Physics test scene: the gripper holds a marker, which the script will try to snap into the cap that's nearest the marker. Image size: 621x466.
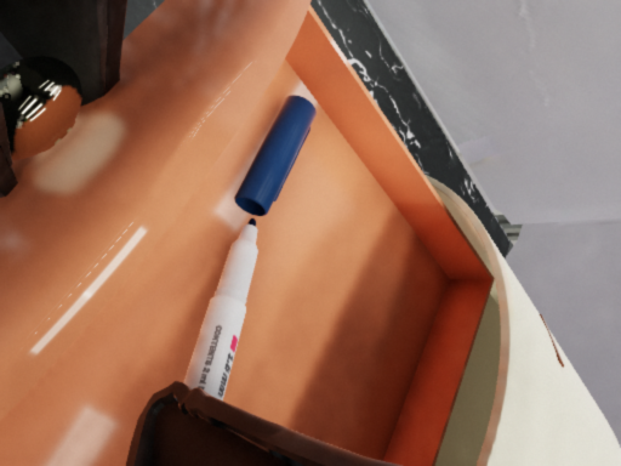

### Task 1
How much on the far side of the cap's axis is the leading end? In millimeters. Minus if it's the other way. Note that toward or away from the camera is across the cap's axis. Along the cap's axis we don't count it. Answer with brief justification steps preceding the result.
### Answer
Leading end at [253, 219], cap at [250, 206]
Gap along the axis ≈ 2.6 mm
Pushed straight in, it lands at [256, 212]
Its miss has a component of 2.1 px further from the camera
Scale that way ≈ 1.31 px/mm
Offset = 2.1 / 1.31 = 1.6 mm
Answer: +1.6
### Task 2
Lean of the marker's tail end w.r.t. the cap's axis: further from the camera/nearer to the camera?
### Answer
nearer
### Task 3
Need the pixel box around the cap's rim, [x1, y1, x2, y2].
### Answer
[235, 197, 265, 215]
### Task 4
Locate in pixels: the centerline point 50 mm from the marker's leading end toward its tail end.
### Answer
[210, 364]
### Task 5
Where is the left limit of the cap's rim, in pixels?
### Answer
[235, 199]
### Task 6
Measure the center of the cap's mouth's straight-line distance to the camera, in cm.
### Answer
16.3 cm
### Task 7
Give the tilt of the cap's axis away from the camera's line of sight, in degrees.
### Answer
66°
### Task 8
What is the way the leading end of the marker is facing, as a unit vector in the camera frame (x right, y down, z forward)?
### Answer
[0.13, -0.72, 0.68]
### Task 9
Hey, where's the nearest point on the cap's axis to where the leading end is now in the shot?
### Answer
[246, 213]
